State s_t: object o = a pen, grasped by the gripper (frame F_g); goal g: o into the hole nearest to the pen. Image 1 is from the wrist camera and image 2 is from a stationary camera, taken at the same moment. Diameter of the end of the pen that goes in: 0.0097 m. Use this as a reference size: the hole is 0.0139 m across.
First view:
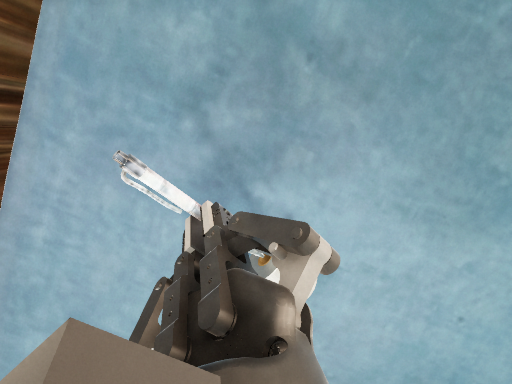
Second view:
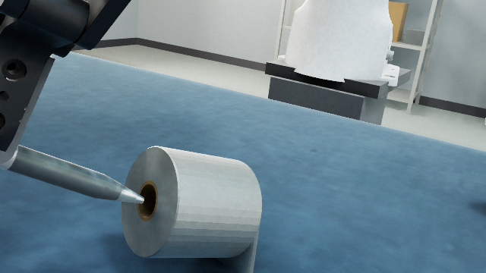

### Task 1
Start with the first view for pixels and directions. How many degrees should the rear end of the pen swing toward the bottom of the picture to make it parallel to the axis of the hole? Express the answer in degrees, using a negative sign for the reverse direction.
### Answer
-4
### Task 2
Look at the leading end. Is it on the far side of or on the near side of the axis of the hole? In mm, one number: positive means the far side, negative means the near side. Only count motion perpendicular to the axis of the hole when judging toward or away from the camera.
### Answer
0
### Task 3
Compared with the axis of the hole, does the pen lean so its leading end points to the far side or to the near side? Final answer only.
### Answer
far side
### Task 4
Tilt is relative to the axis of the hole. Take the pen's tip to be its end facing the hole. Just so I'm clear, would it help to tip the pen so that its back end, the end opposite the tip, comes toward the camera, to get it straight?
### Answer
No
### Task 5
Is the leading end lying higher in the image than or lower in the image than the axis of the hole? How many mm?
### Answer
0 mm
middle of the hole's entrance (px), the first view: (265, 257)
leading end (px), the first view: (263, 256)
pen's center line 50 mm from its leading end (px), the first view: (223, 228)
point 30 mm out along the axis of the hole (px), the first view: (241, 237)
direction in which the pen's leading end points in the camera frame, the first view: [0.62, 0.55, 0.56]
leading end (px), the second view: (142, 200)
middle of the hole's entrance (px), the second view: (147, 200)
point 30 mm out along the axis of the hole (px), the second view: (76, 194)
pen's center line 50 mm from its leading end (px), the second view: (23, 160)
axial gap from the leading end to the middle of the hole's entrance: 2 mm
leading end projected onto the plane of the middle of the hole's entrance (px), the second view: (147, 200)
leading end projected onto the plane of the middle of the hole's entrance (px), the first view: (265, 257)
